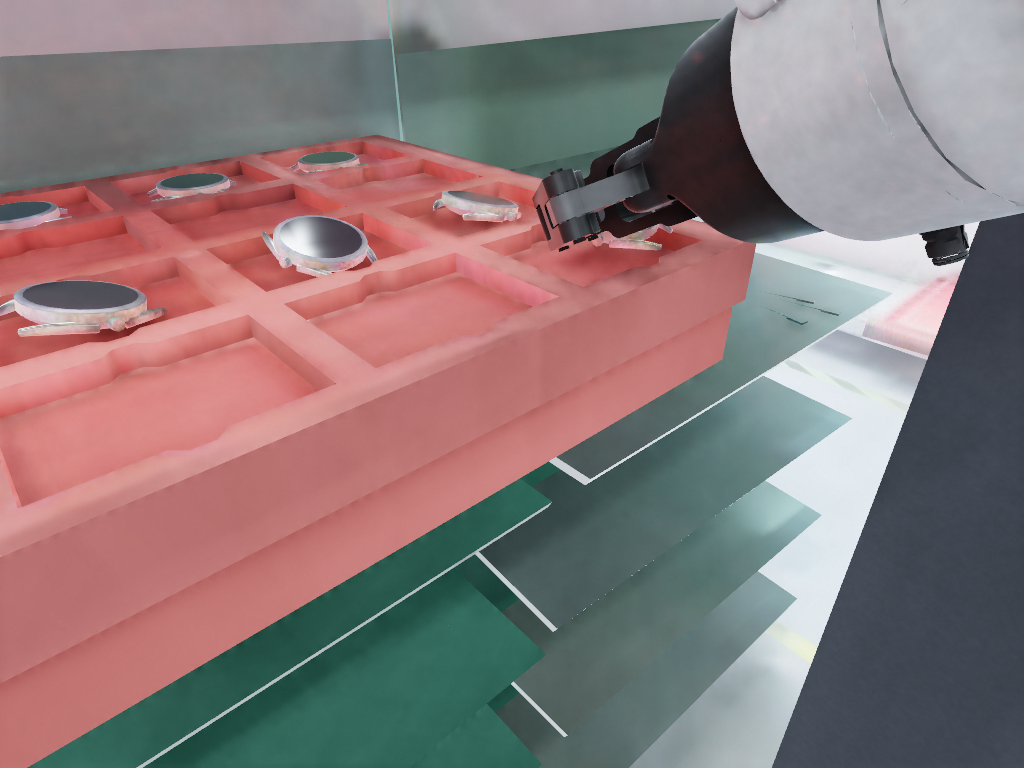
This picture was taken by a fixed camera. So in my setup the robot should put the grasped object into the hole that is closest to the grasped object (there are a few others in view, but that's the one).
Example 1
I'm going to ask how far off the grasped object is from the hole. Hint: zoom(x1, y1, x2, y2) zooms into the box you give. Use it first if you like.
zoom(350, 50, 800, 500)
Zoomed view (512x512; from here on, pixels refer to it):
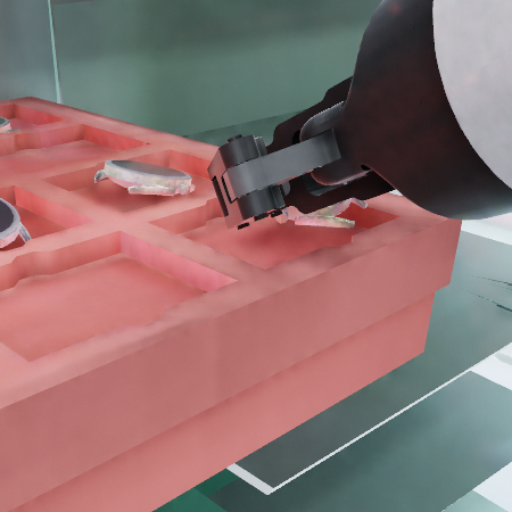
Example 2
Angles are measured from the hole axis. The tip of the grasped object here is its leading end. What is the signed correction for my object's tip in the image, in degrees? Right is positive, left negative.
3.3°
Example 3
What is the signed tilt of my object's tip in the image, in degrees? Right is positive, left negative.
-3.3°
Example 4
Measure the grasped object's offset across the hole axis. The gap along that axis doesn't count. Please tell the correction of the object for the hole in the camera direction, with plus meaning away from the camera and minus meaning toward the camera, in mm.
-7.7 mm
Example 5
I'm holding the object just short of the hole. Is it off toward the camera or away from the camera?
It's off away from the camera.
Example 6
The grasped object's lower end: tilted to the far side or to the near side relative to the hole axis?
far side
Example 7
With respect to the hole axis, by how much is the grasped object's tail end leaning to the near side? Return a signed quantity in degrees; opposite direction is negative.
5.6
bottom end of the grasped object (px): (297,206)
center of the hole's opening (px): (274,219)
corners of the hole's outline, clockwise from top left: (140,220), (276,180), (409,218), (273,273)
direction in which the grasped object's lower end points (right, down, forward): [-0.04, 0.79, 0.61]
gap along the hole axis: 4.0 mm
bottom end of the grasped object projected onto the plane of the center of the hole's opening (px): (297,214)
